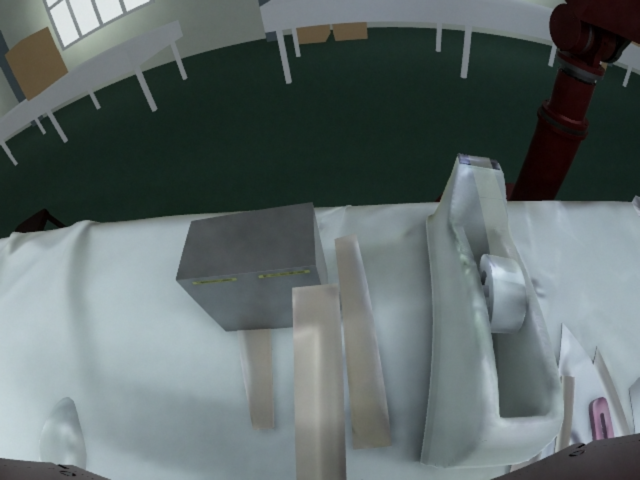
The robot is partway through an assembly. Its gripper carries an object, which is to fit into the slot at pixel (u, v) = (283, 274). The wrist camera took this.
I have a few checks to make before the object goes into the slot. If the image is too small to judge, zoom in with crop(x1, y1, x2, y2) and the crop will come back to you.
crop(190, 210, 460, 480)
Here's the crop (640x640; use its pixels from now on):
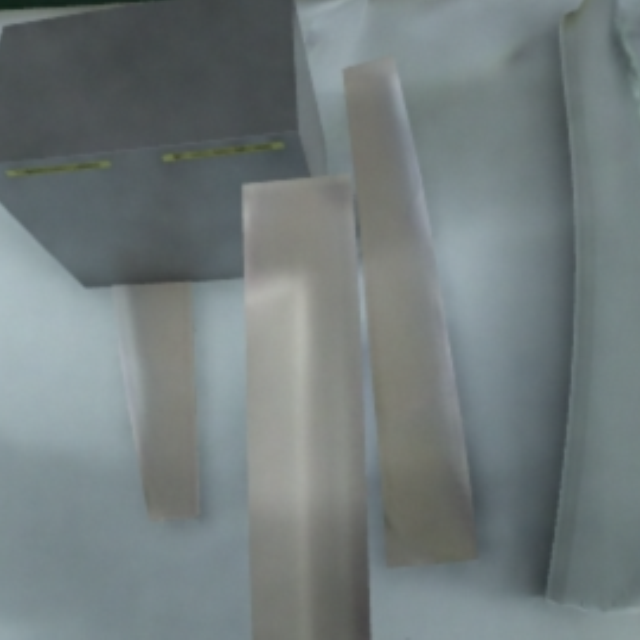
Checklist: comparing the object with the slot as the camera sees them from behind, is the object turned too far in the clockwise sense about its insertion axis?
Yes
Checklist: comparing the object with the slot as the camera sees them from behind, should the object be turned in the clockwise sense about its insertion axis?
No
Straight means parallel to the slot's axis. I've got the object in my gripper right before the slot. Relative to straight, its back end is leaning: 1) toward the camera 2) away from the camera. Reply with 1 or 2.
2
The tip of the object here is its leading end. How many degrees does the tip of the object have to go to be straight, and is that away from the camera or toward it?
6°, away from the camera
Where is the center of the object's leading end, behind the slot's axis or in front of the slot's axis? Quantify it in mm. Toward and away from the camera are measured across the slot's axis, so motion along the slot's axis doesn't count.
13.4 mm in front
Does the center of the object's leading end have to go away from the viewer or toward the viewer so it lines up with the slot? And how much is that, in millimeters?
13.4 mm away
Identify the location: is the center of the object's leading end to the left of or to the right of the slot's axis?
right
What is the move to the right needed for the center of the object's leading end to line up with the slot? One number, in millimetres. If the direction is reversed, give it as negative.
-17.7
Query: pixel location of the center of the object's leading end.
[296, 177]
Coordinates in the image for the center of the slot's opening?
[222, 151]
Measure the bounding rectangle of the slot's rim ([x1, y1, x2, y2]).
[172, 143, 272, 159]
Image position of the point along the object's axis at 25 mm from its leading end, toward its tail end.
[301, 283]
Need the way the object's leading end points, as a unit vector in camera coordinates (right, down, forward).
[-0.05, -0.84, 0.54]
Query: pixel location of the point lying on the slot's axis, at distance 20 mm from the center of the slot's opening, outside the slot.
[221, 222]
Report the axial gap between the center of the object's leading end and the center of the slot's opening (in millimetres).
15.8
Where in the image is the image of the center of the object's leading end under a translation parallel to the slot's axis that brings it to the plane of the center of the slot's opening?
[293, 120]
